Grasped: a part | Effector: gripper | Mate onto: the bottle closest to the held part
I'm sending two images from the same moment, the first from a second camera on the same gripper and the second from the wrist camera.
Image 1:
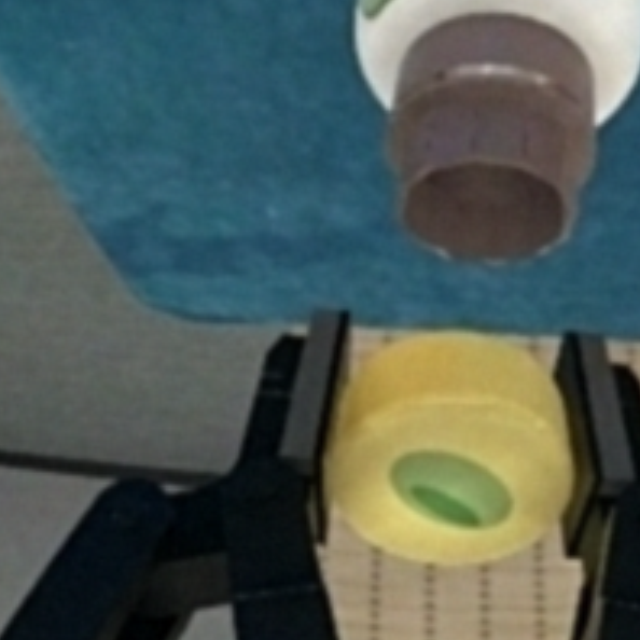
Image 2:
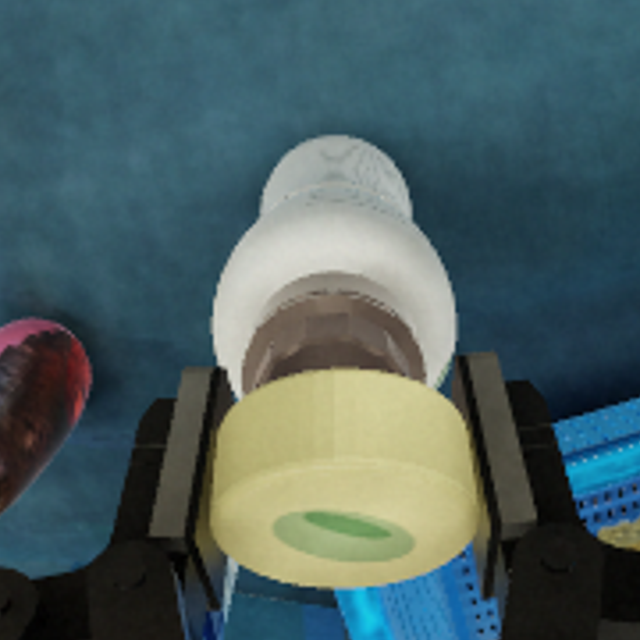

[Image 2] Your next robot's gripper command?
Swing the part's rear end 27.3° toward the viewer, pivoting on its leading end. Move the part 2 mm to the left and 12 mm away from the viewer. Then push it straight on.
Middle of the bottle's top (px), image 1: (484, 215)
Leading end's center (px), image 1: (451, 418)
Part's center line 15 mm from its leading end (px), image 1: (452, 479)
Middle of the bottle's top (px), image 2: (333, 410)
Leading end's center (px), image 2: (342, 442)
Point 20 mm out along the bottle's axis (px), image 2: (333, 456)
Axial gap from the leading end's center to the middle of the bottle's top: 37 mm
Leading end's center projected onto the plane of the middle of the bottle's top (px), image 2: (341, 358)
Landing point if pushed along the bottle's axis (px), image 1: (465, 247)
